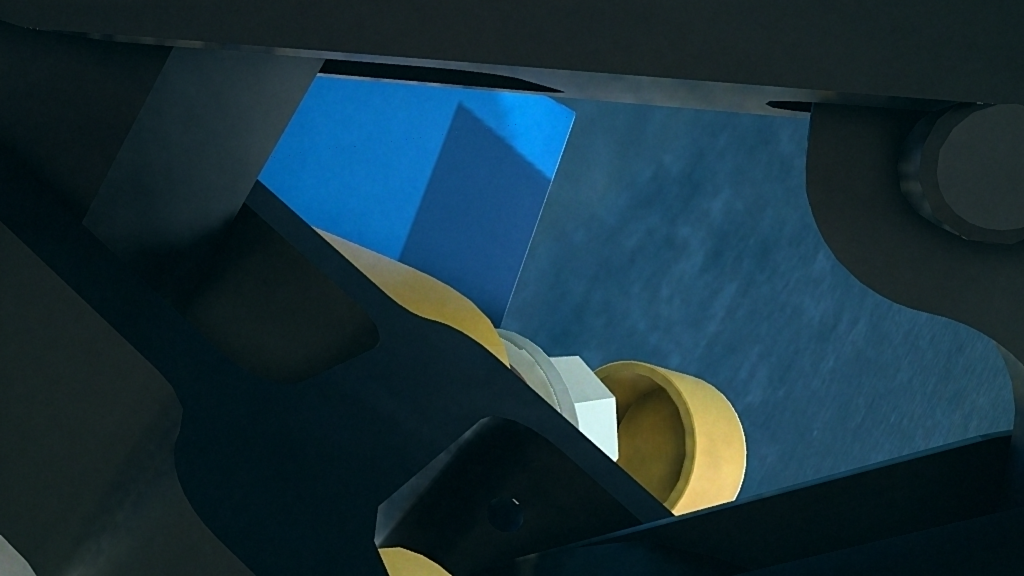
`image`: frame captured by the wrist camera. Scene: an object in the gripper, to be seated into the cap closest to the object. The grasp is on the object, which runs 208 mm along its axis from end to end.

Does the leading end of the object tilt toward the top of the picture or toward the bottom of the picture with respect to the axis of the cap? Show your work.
Leading end at (558, 425)
10 mm back along its center line: (520, 432)
If it were straight, that would be at (519, 419)
The difference has a component of 13.1 px toward the bottom of the picture
At about 6.38 px/mm, that's 13.1 / 6.38 = 2.1 mm
Its rear end leans asin(2.1 / 10) = 12° that way, so its leading end points toward the top of the picture
So: Up
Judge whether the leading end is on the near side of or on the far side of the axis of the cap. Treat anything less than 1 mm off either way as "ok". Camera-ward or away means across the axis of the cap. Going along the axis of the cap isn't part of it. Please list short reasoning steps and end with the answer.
Leading end at (558, 425), cap at (620, 446)
Gap along the axis ≈ 13.1 mm
Pushed straight in, it lands at (604, 434)
Its miss has a component of 17.2 px to the far side
Scale that way ≈ 4.7 px/mm
Offset = 17.2 / 4.7 = 3.7 mm
So: Far side
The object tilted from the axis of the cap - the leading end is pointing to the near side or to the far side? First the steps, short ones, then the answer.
Leading end at (558, 425)
10 mm back along its center line: (520, 432)
If it were straight, that would be at (519, 419)
The difference has a component of 2.7 px to the near side
At about 4.77 px/mm, that's 2.7 / 4.77 = 0.6 mm
Its rear end leans asin(0.6 / 10) = 3° that way, so its leading end points to the far side
So: Far side
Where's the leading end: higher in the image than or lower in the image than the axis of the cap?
Higher
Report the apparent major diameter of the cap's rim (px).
153
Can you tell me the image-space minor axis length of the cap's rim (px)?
124
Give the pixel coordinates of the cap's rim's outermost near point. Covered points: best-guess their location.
(685, 457)
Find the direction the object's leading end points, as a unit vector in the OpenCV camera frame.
[0.63, 0.01, 0.77]
